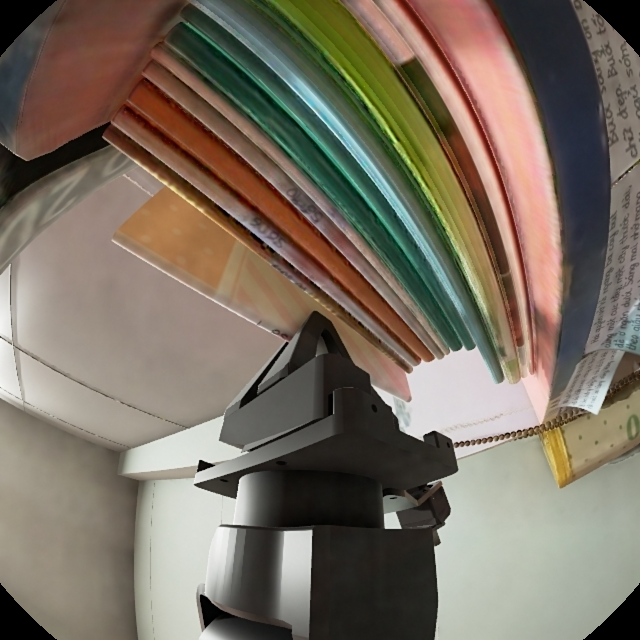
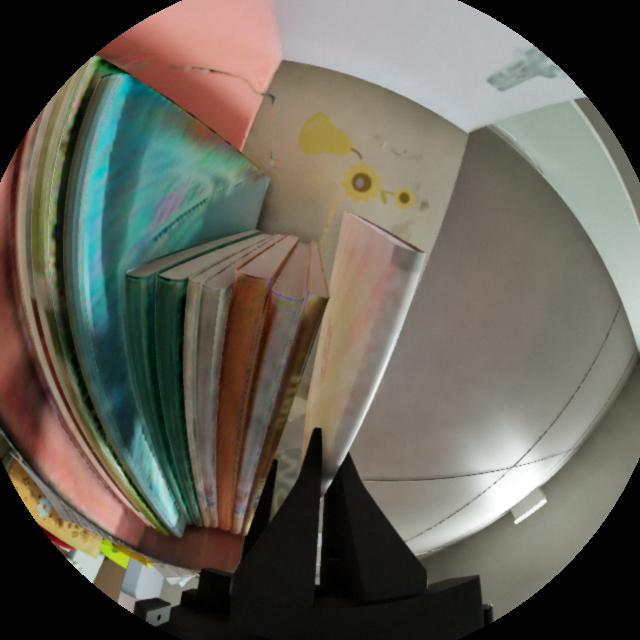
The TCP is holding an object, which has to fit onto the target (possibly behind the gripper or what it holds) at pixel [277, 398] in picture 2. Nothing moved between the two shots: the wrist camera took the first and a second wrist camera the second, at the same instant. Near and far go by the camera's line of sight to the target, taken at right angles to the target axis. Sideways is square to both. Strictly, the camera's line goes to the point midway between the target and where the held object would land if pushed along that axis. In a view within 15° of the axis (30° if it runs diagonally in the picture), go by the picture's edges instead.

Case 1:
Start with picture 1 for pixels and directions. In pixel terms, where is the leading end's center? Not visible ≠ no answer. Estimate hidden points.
x=303, y=259
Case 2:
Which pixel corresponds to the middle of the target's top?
x=303, y=213
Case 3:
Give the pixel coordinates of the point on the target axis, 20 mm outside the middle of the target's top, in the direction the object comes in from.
x=281, y=230
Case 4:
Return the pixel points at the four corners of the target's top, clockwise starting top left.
x=99, y=138, x=211, y=89, x=368, y=246, x=405, y=375
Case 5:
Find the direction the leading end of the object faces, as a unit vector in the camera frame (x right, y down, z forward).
[0.67, -0.54, -0.50]
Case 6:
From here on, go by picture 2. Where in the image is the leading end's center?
x=318, y=382
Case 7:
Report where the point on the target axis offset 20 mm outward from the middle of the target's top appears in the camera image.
x=303, y=404
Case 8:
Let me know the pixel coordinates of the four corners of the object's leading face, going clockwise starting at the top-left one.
x=343, y=210, x=398, y=246, x=294, y=532, x=307, y=400
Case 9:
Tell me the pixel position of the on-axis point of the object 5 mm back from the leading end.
x=325, y=383
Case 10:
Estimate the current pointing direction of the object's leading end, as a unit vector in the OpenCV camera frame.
[-0.99, -0.16, -0.05]
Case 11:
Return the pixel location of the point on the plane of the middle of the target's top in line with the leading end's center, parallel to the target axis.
x=284, y=374
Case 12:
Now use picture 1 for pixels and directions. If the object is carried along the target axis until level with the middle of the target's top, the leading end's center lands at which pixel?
x=329, y=241
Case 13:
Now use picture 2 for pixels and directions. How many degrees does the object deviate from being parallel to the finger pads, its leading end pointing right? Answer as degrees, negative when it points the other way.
-90
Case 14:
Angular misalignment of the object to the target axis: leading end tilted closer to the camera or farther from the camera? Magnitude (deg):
Farther, 8°
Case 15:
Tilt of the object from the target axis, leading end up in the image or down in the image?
Down
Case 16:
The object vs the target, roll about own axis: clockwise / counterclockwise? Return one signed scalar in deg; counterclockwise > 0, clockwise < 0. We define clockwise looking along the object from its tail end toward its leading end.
5
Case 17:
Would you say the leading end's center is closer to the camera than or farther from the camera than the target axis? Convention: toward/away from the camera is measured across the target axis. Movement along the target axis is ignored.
Closer
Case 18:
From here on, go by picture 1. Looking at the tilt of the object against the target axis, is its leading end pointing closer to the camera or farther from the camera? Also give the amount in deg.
Closer, 1°
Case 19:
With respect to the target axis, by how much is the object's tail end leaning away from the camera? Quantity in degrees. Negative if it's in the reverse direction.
1
